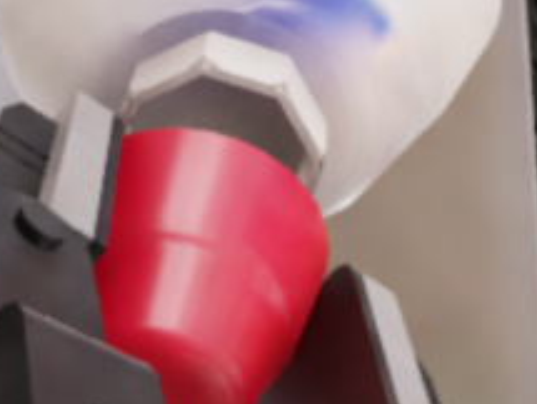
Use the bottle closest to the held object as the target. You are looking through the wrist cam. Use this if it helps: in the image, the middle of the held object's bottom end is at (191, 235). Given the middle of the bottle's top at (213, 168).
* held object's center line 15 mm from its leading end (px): (173, 320)
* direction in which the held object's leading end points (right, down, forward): [0.16, -0.46, 0.87]
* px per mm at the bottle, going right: 7.8
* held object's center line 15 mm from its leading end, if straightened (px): (177, 301)
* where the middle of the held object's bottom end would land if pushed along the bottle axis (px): (195, 216)
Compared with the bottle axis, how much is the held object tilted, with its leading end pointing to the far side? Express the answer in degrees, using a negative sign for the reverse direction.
-11
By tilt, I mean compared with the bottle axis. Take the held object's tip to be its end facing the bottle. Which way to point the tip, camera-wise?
Away from the camera.
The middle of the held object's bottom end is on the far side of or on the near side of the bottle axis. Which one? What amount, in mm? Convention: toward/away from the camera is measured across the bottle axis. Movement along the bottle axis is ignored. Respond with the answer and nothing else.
7.4 mm to the far side
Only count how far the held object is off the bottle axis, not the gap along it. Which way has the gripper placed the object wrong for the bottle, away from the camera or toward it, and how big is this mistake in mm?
Away from the camera, 7.4 mm.
